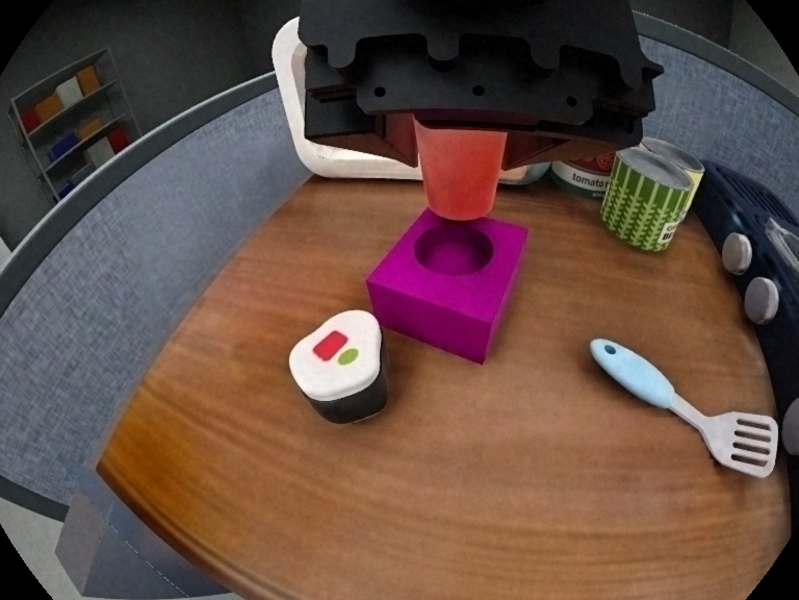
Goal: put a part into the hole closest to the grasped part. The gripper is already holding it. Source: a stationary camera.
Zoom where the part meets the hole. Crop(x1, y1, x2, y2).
crop(320, 80, 530, 290)
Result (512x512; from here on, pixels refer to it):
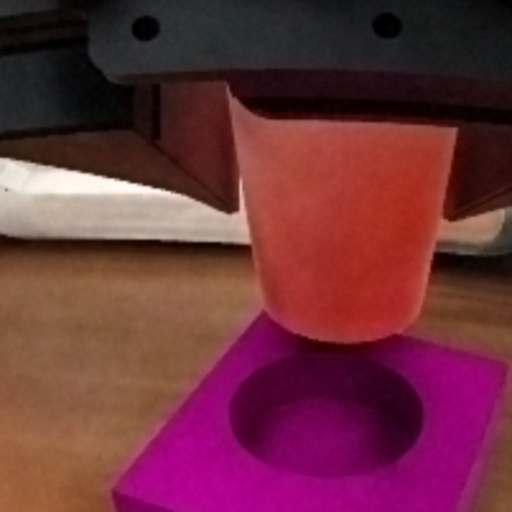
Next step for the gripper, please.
Tilt the part's back end 2 deg to the near side, pivoting on its leading end. Move the part 2.7 mm left and 25.7 mm to the near side. Then slide it straight in.
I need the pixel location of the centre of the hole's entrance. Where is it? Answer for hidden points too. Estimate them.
(326, 408)
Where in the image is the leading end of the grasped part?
(341, 306)
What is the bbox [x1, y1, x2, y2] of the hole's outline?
[229, 352, 424, 477]
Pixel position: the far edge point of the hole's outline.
(328, 352)
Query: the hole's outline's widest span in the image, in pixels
195 px
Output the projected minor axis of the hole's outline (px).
124 px
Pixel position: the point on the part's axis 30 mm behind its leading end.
(343, 171)
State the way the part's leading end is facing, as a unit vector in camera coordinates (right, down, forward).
[0.09, 0.69, 0.72]
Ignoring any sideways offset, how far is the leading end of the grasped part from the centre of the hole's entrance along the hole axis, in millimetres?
7.0 mm
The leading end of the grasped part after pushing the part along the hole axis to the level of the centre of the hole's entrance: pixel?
(341, 333)
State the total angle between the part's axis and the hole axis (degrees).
2 deg
